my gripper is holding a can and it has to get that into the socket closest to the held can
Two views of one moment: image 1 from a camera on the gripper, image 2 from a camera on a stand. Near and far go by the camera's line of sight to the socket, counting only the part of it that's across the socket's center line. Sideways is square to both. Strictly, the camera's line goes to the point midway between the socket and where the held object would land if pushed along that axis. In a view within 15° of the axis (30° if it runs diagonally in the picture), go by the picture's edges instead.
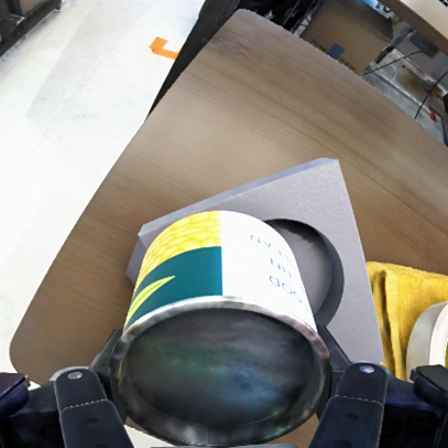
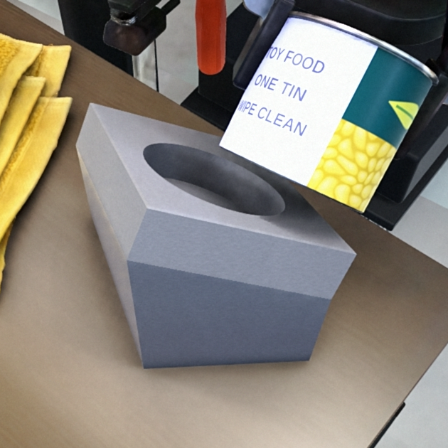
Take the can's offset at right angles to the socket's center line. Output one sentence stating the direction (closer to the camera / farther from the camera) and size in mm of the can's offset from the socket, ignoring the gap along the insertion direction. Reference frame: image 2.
The can is 3.5 mm closer to the camera.
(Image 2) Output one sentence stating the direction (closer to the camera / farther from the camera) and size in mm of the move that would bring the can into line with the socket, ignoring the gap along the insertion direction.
Move it 3.5 mm farther from the camera.
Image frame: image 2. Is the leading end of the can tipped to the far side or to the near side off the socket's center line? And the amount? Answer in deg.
near side, 15°
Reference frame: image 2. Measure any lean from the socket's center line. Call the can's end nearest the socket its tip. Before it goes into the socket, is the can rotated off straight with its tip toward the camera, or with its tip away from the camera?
It's rotated with its tip toward the camera.
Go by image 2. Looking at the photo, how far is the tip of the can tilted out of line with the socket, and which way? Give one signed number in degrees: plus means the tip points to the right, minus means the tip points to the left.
-2°
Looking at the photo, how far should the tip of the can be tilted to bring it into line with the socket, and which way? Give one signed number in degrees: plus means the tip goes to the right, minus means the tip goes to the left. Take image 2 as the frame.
2°
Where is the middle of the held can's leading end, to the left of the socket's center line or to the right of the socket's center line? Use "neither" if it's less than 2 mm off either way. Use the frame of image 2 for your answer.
right
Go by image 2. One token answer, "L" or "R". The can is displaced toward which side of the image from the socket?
R
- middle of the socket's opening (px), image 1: [277, 289]
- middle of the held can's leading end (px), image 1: [219, 283]
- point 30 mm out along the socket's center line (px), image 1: [294, 316]
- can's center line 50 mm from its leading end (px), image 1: [220, 375]
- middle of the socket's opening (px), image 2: [214, 177]
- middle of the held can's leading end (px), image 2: [289, 179]
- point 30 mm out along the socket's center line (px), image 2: [243, 111]
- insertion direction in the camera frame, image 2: [-0.32, 0.83, 0.46]
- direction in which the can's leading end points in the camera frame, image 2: [-0.41, 0.89, 0.22]
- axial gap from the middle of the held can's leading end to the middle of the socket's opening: 12.7 mm
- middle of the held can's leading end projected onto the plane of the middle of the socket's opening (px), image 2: [276, 207]
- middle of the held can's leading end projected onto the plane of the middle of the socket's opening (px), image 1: [216, 273]
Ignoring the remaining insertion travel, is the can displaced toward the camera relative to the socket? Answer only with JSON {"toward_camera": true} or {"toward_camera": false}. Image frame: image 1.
{"toward_camera": true}
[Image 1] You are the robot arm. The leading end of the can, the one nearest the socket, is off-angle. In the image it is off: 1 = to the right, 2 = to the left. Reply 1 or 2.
1
